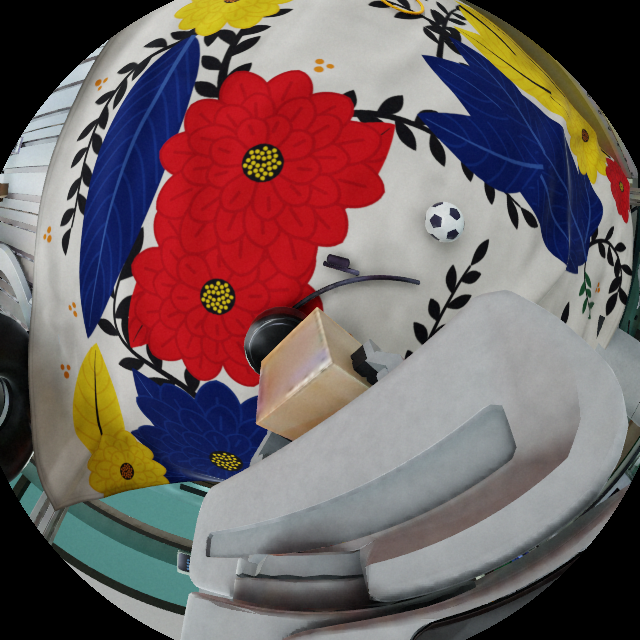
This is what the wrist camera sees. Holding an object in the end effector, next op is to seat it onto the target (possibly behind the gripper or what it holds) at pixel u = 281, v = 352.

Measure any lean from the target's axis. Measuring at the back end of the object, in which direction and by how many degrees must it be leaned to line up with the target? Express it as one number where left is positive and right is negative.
+2°
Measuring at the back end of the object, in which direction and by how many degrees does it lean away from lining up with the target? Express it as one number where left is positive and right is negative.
-2°
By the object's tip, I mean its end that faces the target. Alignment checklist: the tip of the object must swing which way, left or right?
right
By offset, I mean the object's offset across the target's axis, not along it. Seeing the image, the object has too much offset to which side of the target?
The right
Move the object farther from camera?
Yes
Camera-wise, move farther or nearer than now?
Farther
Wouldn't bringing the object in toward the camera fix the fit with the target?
No
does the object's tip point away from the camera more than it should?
no
